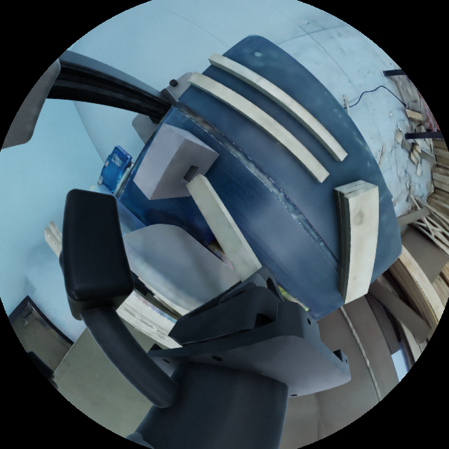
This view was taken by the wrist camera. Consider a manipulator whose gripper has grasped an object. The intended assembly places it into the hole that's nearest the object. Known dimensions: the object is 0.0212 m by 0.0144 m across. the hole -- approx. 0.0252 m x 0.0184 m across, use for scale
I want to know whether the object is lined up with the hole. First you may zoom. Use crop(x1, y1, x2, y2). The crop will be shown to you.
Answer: crop(160, 140, 260, 240)
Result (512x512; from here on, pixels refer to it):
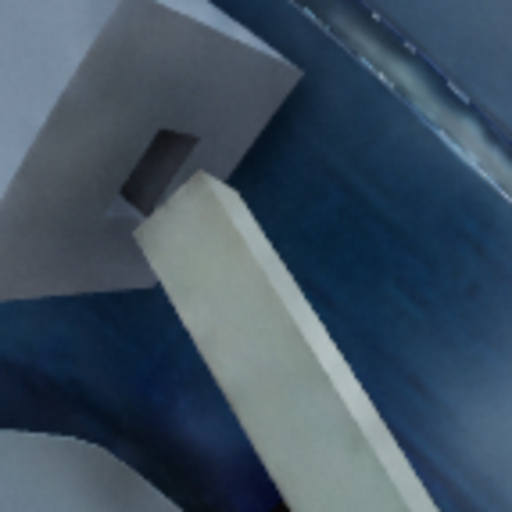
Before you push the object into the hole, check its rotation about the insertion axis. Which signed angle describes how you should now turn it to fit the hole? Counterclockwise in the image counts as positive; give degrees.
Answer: +7°
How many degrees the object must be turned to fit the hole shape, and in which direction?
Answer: 7° counterclockwise
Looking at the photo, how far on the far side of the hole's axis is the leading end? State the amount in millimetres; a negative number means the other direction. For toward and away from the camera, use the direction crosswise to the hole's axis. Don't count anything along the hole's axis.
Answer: -5
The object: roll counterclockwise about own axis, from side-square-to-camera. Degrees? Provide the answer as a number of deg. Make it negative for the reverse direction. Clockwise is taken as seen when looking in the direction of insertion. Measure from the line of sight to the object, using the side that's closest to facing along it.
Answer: +21
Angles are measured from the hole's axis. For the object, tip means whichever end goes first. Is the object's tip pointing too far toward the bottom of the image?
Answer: No
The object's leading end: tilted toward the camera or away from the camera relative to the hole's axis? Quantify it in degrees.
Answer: away, 14°
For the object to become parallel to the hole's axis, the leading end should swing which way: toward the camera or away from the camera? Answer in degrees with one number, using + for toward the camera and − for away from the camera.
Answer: +14
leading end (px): [184, 210]
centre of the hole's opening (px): [152, 175]
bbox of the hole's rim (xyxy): [103, 128, 200, 218]
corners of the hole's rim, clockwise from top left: [160, 128], [200, 137], [146, 218], [103, 216]
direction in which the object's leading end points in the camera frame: [-0.49, -0.80, 0.35]
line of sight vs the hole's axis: 61°
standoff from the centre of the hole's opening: 15 mm
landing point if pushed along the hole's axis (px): [141, 172]
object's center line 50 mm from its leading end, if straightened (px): [343, 356]
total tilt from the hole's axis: 19°
